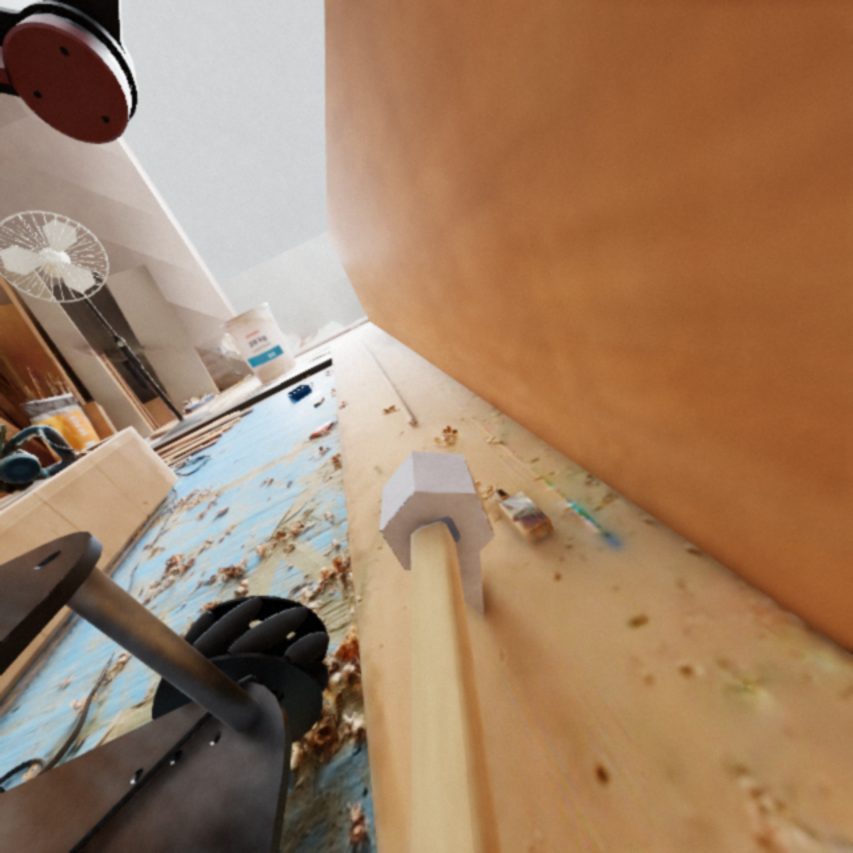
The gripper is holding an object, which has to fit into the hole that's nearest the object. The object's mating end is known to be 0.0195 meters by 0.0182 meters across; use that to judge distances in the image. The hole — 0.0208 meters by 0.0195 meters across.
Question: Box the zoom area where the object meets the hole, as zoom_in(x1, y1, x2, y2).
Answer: zoom_in(320, 470, 540, 690)
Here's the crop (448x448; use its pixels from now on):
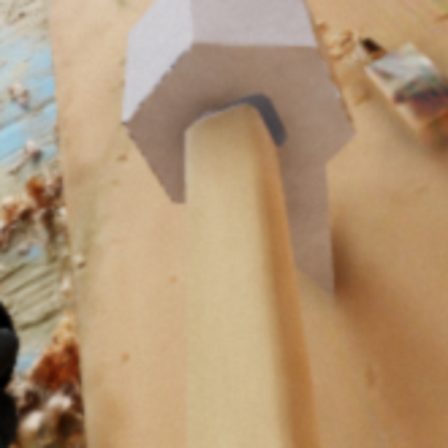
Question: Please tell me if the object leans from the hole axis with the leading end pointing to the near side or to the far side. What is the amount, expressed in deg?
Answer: far side, 5 degrees
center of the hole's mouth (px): [242, 130]
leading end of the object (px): [230, 134]
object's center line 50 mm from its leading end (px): [244, 301]
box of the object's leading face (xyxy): [185, 97, 275, 170]
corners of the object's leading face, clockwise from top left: [185, 122], [250, 97], [275, 146], [212, 170]
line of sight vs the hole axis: 42 degrees
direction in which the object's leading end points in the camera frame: [-0.03, -0.36, 0.93]
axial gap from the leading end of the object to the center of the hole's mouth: 3.8 mm
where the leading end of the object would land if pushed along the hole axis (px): [229, 124]
